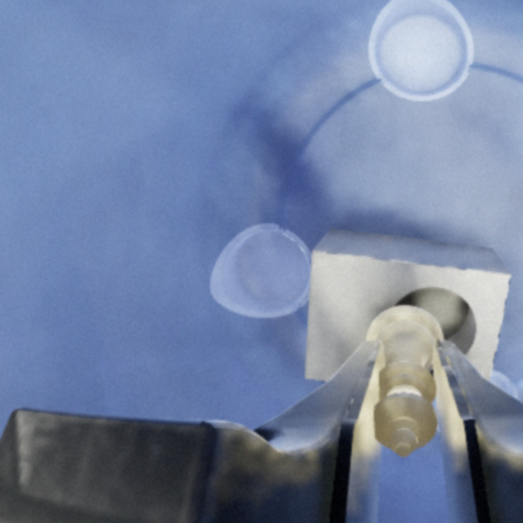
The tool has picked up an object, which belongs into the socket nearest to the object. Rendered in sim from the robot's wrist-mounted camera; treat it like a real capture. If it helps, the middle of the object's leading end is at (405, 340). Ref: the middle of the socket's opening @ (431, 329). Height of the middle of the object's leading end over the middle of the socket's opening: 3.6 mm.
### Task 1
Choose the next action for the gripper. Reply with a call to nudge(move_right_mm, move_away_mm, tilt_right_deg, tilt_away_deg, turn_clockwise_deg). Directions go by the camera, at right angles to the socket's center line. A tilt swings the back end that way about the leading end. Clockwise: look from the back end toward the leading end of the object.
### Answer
nudge(9.2, -2.0, 0, -1, 0)
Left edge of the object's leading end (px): (366, 341)
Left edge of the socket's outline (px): (386, 331)
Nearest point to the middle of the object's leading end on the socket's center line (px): (432, 334)
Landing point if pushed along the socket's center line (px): (405, 336)
